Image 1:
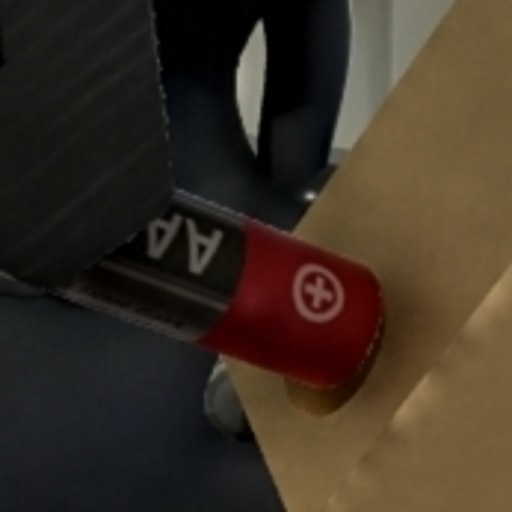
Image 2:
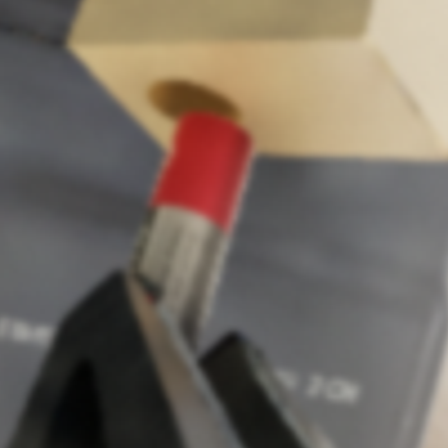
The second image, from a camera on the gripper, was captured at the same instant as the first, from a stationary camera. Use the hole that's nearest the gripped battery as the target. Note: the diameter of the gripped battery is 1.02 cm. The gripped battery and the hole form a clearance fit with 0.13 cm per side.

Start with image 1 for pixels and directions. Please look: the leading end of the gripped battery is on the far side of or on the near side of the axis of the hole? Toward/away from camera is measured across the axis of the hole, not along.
near side

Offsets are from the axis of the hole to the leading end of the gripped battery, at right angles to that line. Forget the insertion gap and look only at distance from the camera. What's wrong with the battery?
Too close to the camera.

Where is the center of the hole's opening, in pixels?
[333, 340]

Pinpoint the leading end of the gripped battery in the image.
[356, 331]

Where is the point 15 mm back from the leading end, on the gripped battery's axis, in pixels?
[193, 270]

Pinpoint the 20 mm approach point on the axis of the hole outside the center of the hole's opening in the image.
[121, 255]

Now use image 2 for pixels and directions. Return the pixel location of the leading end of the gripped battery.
[219, 122]

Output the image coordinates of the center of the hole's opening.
[194, 106]

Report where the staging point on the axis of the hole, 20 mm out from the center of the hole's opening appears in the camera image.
[148, 259]

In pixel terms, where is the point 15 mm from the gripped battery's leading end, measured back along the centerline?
[184, 235]

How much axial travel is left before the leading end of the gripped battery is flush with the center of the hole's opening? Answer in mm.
0.6 mm

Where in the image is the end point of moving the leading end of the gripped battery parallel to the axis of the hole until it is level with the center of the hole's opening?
[221, 117]

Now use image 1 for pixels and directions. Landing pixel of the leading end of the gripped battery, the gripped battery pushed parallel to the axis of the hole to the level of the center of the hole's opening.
[362, 334]

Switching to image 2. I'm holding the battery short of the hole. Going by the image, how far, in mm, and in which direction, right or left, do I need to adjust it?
3.7 mm, left
